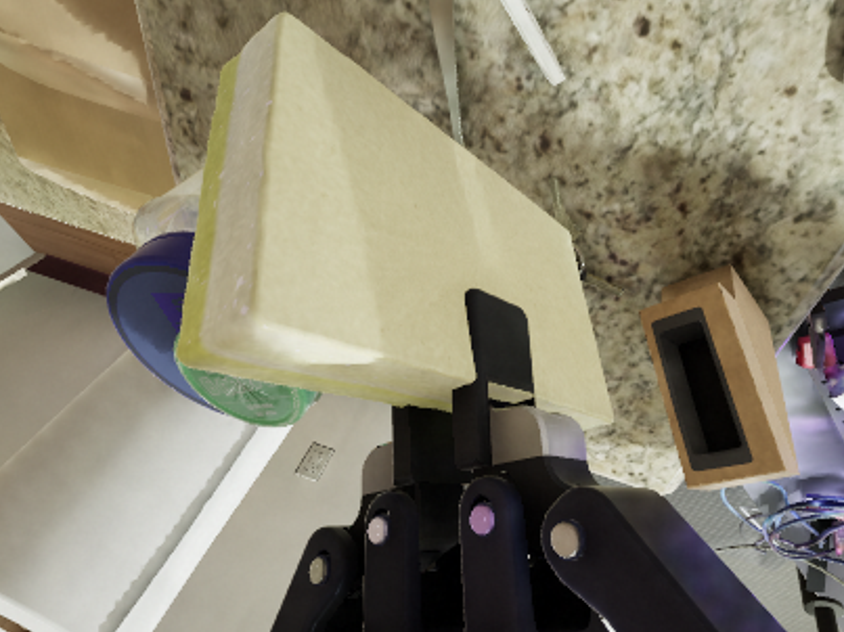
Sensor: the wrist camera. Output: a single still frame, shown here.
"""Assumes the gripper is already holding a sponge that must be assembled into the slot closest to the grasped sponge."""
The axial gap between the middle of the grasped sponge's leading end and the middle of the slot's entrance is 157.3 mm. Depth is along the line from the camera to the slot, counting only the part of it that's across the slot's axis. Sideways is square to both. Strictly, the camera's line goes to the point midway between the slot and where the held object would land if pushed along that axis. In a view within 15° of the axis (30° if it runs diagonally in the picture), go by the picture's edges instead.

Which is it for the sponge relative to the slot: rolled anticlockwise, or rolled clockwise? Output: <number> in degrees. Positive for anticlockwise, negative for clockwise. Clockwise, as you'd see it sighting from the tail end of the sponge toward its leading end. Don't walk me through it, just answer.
1
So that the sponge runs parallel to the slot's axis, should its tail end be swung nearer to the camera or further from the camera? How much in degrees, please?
Nearer, 1 deg
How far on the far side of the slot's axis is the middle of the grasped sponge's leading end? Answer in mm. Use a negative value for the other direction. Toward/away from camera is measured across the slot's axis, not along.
-7.0
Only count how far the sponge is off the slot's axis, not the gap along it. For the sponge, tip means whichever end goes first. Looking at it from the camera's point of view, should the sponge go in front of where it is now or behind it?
behind
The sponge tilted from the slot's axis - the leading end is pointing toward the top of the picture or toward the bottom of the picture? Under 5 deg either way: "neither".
neither
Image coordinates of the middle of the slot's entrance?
[696, 386]
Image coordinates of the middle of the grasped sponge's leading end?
[562, 329]
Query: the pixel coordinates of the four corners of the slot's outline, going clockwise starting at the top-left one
[657, 333], [700, 319], [742, 446], [693, 457]
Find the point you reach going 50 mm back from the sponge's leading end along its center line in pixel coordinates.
[467, 282]
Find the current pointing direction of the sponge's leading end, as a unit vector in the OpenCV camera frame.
[0.60, 0.32, 0.73]
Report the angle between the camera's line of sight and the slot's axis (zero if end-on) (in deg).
19 deg
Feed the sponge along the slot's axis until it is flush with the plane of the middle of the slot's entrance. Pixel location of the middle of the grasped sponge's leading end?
[705, 399]
